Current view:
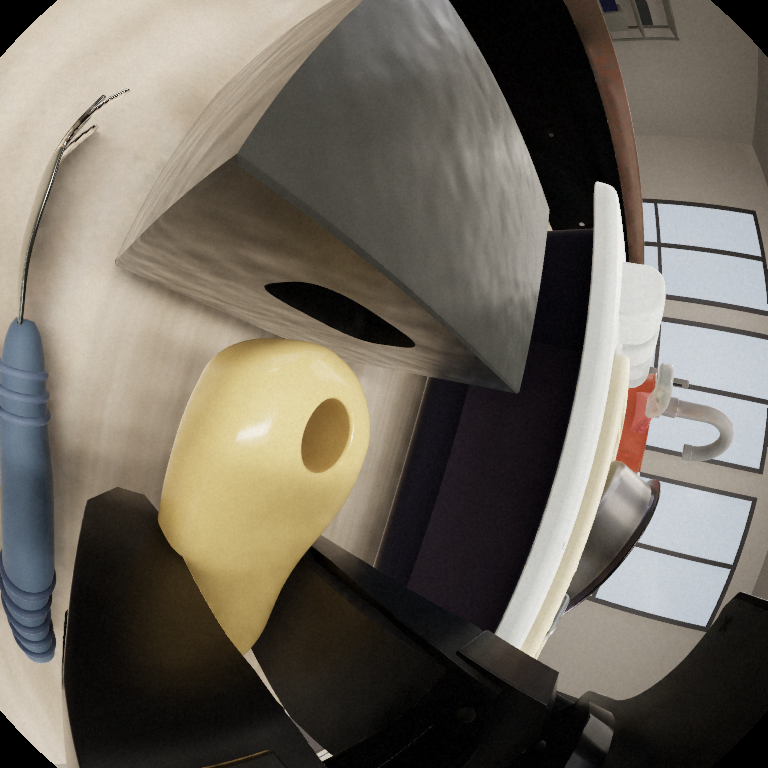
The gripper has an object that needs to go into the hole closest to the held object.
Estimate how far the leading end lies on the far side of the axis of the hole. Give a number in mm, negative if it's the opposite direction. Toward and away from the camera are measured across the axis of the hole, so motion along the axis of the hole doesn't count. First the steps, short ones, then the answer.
Leading end at (314, 348), hole at (344, 318)
Gap along the axis ≈ 7.4 mm
Pushed straight in, it lands at (330, 301)
Its miss has a component of 12.0 px nearer to the camera
Scale that way ≈ 1.56 px/mm
Offset = 12.0 / 1.56 = 7.7 mm
Answer: -7.7

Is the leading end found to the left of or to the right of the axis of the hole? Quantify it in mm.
3.0 mm left

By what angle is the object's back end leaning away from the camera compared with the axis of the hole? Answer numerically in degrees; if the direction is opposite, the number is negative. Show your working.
Leading end at (314, 348)
30 mm back along its center line: (242, 546)
If it were straight, that would be at (261, 540)
The difference has a component of 13.8 px nearer to the camera
At about 2.92 px/mm, that's 13.8 / 2.92 = 4.7 mm
Its back end leans asin(4.7 / 30) = 9° that way, so its leading end points further from the camera
Answer: -9

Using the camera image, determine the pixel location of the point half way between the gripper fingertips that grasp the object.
(194, 565)

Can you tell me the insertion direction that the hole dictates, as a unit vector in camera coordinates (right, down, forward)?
[0.28, -0.96, 0.09]

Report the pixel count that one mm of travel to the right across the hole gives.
5.9

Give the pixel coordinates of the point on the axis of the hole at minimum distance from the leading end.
(331, 360)
